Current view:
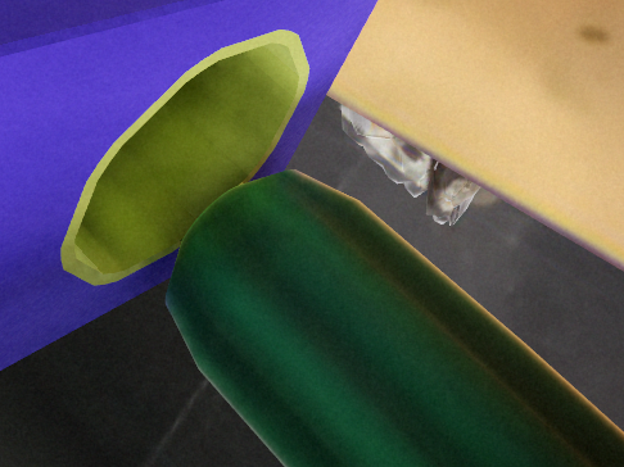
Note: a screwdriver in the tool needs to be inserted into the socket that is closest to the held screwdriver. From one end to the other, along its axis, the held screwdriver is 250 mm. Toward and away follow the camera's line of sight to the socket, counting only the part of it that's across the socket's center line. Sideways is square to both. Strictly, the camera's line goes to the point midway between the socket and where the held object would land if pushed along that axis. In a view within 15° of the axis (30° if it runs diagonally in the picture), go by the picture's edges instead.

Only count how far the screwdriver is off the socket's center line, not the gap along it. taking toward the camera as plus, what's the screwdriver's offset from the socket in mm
-11.4 mm

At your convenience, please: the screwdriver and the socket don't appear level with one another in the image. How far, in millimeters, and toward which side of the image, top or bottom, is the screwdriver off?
Toward the bottom, 2.6 mm
